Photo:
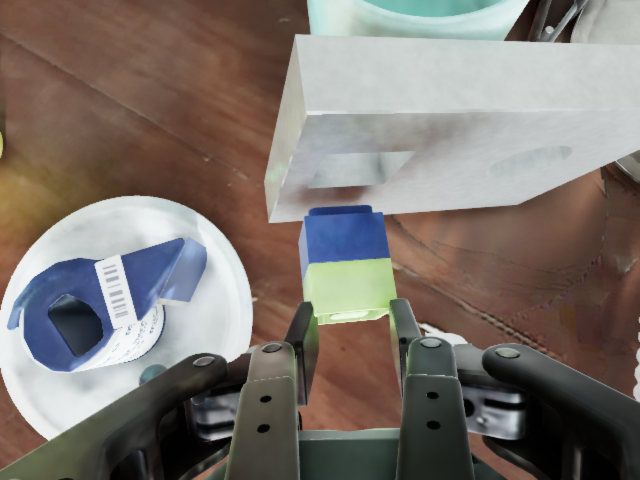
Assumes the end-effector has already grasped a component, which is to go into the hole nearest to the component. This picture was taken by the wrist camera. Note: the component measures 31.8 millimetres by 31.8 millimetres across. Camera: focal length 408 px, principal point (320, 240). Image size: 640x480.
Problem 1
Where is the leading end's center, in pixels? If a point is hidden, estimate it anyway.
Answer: (336, 218)
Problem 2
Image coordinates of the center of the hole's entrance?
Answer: (358, 171)
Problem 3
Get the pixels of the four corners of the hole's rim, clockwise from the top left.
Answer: (325, 154), (417, 151), (383, 184), (307, 188)
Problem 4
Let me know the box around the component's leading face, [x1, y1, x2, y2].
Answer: [303, 204, 373, 230]
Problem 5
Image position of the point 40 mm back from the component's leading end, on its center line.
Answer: (348, 309)
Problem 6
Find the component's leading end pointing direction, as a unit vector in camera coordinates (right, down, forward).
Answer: [-0.11, -0.94, 0.31]
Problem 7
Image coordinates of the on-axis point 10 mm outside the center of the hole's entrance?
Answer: (361, 195)
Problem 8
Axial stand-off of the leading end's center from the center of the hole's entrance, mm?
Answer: 12.0 mm
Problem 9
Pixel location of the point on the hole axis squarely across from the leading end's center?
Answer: (362, 200)
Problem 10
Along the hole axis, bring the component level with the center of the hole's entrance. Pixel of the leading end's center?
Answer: (332, 191)
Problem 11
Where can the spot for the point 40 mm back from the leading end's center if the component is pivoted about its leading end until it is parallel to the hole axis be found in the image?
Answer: (349, 310)
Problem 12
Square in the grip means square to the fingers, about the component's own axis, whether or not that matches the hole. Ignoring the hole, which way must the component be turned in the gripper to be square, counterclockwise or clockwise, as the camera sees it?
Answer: It must be turned counterclockwise in the gripper.
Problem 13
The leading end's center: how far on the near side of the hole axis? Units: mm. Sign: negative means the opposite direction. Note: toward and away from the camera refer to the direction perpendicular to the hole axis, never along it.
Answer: -20.7
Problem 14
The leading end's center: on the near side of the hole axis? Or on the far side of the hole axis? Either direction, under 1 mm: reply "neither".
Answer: far side
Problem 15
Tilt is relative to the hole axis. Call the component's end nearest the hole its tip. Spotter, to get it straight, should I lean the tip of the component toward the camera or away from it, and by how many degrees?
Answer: Toward the camera, 7.1°
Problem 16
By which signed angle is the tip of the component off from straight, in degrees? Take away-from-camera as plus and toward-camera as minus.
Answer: +7.1°
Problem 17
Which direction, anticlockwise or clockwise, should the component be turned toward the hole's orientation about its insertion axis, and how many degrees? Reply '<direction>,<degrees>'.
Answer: clockwise,4.1
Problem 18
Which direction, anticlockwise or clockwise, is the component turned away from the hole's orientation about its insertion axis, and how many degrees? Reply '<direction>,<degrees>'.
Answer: anticlockwise,4.1
